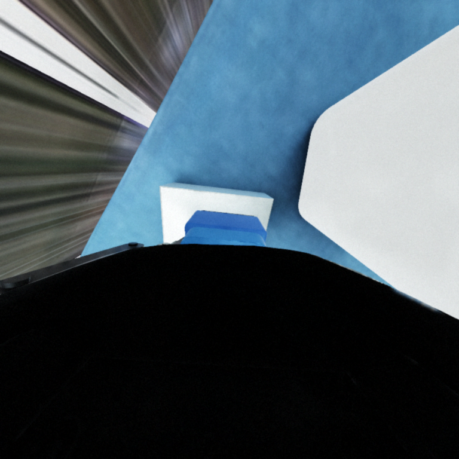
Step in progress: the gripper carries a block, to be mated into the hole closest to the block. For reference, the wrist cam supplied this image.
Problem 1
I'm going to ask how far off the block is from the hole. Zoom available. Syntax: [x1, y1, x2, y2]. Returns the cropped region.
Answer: [140, 150, 280, 290]
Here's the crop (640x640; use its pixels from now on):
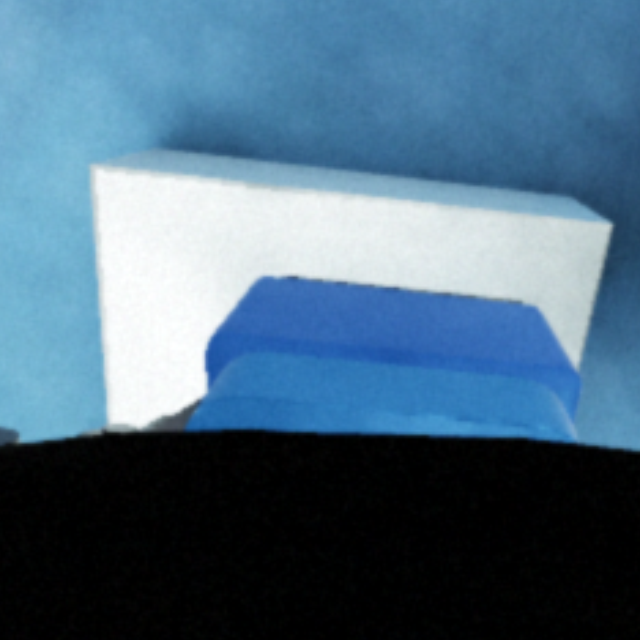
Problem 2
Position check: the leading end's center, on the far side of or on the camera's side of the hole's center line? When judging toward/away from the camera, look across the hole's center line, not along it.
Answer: Camera's side
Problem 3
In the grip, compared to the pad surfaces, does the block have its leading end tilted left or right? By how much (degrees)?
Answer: Can't tell exactly from this view: somewhere between 14° left and 21° right. I'd look again from closer, or from another side.
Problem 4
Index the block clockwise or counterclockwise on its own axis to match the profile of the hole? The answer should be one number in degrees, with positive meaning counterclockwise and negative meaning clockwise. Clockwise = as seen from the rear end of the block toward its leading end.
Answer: 0
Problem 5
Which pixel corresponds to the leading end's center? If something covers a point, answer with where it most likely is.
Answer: [386, 419]
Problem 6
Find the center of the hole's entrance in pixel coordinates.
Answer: [396, 410]
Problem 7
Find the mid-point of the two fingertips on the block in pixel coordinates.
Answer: [382, 458]
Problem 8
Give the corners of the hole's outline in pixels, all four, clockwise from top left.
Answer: [272, 273], [545, 302], [499, 524], [265, 504]
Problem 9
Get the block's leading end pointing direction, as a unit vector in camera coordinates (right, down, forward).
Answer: [0.00, -0.39, 0.92]
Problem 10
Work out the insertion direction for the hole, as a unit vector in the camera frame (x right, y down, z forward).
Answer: [-0.02, -0.39, 0.92]
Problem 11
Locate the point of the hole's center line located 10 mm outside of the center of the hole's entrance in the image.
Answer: [396, 428]
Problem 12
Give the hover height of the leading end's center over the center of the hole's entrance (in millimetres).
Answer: 15.0 mm
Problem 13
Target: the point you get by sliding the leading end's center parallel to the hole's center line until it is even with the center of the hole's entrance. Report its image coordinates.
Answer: [387, 392]
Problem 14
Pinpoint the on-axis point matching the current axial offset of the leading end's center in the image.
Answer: [396, 438]
